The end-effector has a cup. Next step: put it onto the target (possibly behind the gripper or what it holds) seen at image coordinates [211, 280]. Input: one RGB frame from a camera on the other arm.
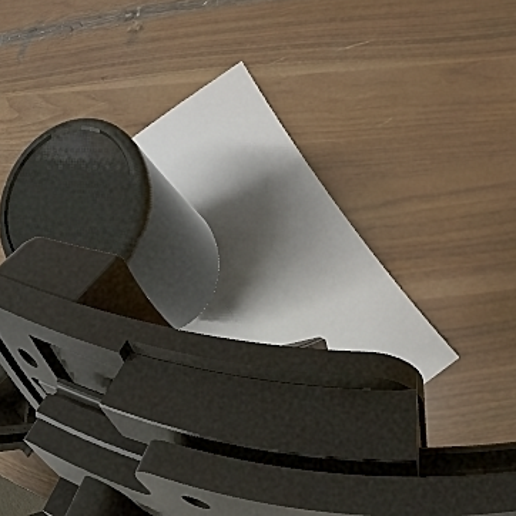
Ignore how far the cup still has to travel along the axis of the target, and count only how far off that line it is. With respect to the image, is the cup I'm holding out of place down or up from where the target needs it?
up

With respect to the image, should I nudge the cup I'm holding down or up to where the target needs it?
down

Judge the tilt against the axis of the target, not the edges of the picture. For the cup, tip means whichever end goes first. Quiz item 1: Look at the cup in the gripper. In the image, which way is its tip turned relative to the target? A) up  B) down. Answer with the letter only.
B

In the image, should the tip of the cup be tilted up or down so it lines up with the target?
up

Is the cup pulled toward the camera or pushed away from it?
pushed

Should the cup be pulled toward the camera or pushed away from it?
pulled

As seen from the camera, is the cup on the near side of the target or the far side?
far

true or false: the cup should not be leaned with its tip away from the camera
true

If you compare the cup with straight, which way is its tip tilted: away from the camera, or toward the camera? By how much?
Away from the camera, 5 degrees
